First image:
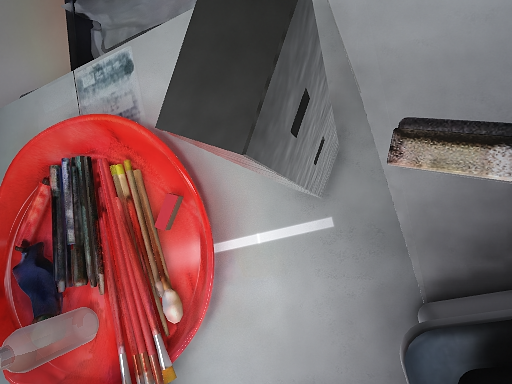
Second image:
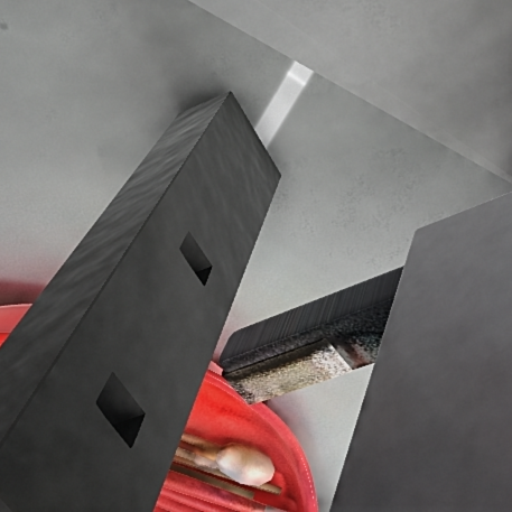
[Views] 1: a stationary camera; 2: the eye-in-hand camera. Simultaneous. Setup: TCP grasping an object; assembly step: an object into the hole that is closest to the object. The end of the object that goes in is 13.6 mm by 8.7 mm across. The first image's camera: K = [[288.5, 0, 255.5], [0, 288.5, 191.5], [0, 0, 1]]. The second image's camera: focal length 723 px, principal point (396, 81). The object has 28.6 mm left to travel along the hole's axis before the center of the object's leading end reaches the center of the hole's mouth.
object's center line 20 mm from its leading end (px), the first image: (474, 151)
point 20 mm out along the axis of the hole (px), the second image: (197, 383)
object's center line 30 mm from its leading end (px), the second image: (346, 332)

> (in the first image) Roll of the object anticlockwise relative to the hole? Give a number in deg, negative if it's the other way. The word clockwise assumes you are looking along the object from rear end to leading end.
2
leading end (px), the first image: (391, 143)

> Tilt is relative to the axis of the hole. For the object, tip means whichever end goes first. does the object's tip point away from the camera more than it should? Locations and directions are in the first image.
yes
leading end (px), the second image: (236, 371)
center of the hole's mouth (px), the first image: (300, 114)
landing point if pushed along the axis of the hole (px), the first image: (299, 120)
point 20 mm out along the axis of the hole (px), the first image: (363, 129)

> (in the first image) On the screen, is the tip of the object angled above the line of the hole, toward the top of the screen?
No

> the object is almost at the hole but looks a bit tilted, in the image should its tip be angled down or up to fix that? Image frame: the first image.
its tip should be angled up.
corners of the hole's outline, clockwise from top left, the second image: (112, 371), (146, 415), (131, 449), (94, 403)

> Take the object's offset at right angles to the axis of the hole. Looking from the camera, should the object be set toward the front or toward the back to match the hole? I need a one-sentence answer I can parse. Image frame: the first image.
It should be set toward the front.
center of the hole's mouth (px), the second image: (121, 409)
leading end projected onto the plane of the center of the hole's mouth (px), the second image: (128, 409)

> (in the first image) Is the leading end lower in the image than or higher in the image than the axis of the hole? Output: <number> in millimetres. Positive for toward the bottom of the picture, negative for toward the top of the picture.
1.9
